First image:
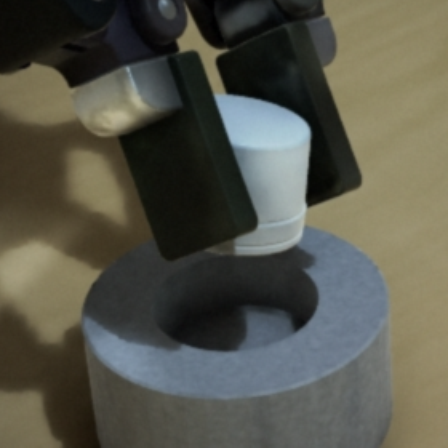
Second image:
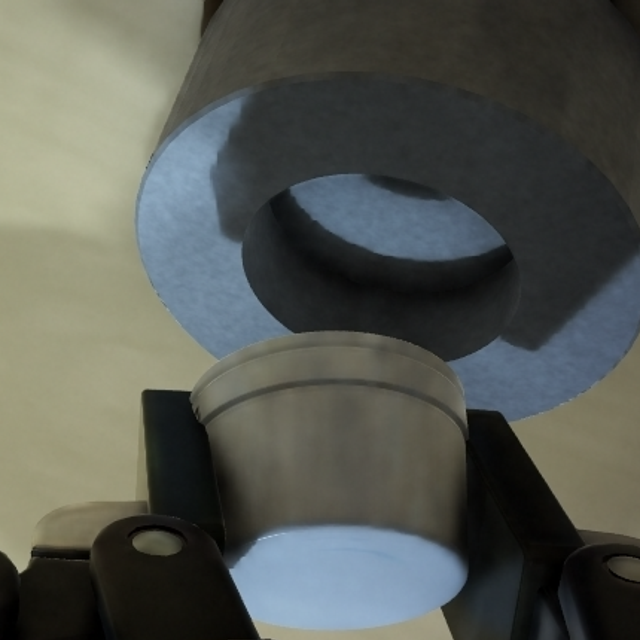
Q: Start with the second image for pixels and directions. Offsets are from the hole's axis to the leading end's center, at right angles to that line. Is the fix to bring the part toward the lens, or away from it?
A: Toward the lens, 0.7 mm.
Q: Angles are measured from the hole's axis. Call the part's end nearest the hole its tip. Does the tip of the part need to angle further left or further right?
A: Further right
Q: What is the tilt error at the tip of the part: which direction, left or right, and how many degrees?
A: Left, 15°
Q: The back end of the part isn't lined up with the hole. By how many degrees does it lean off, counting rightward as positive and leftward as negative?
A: +15°
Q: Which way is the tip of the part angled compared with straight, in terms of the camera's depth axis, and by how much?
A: Toward the camera, 5°
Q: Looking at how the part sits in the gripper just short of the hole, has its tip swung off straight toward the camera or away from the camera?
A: Its tip has swung 5° toward the camera.
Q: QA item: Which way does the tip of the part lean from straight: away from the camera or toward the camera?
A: The tip leans 5° toward the camera.
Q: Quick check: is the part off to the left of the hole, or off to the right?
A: It's off to the left.
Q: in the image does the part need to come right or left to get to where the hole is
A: right
